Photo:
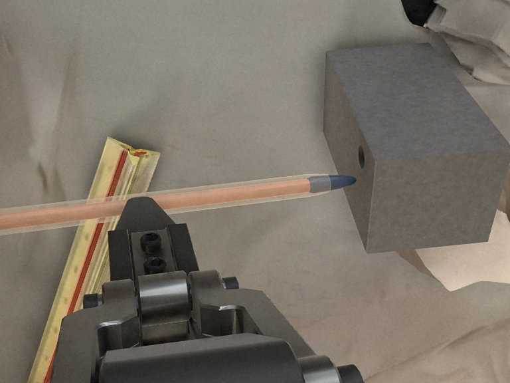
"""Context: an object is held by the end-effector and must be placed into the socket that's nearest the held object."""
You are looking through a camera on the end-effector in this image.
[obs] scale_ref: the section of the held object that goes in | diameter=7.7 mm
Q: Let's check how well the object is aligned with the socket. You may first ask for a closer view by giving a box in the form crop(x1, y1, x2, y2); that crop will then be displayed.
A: crop(250, 100, 400, 250)
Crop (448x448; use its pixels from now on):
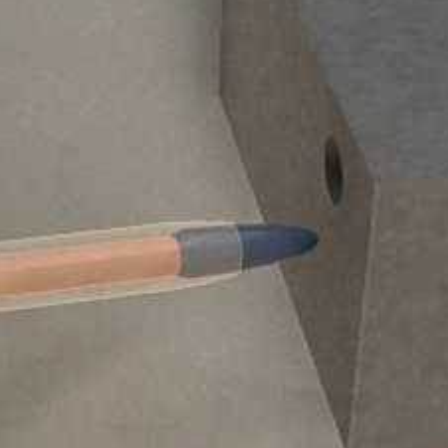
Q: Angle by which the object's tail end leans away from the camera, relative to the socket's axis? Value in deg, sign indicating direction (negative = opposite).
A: -14
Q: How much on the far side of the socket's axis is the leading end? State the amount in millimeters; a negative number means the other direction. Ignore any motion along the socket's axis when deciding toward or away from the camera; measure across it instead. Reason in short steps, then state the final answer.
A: Leading end at (317, 238), socket at (333, 170)
Gap along the axis ≈ 3.4 mm
Pushed straight in, it lands at (345, 236)
Its miss has a component of 6.1 px closer to the camera
Scale that way ≈ 2.0 px/mm
Offset = 6.1 / 2.0 = 3.0 mm
=> -3.0
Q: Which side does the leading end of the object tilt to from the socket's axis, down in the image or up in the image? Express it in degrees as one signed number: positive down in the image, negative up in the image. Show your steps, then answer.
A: Leading end at (317, 238)
30 mm back along its center line: (79, 267)
If it were straight, that would be at (66, 262)
The difference has a component of 4.9 px down in the image
At about 8.64 px/mm, that's 4.9 / 8.64 = 0.6 mm
Its tail end leans asin(0.6 / 30) = 1° that way, so its leading end points up in the image
=> -1
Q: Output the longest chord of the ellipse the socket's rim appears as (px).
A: 72 px
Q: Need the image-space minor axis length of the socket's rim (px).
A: 17 px
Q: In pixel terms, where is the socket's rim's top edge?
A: (330, 134)
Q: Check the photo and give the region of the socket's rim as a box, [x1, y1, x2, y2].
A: [324, 135, 342, 206]
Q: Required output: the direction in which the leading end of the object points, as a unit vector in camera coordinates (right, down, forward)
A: [0.95, -0.11, 0.29]
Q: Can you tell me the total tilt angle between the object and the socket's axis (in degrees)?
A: 14°
